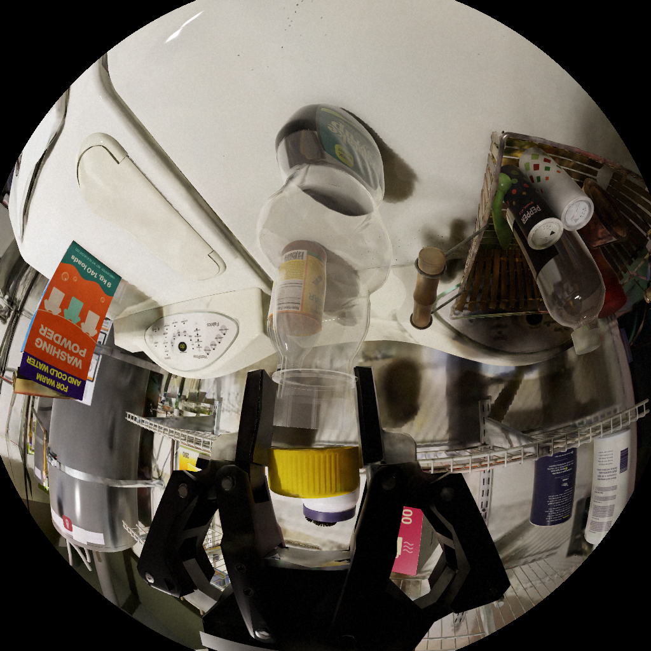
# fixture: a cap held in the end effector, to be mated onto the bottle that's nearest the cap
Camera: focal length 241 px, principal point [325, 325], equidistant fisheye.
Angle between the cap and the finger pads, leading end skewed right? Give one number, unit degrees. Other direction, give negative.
-1
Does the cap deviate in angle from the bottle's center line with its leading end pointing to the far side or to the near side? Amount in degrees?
Far side, 3°
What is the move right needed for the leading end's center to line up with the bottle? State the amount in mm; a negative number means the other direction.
-1
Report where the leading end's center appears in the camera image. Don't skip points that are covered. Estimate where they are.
[312, 448]
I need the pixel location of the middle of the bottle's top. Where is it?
[312, 428]
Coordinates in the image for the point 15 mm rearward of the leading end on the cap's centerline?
[314, 485]
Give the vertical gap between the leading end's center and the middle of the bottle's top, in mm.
8 mm
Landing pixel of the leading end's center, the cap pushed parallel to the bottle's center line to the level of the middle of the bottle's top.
[314, 429]
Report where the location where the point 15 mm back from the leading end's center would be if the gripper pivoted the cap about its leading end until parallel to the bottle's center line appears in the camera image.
[310, 484]
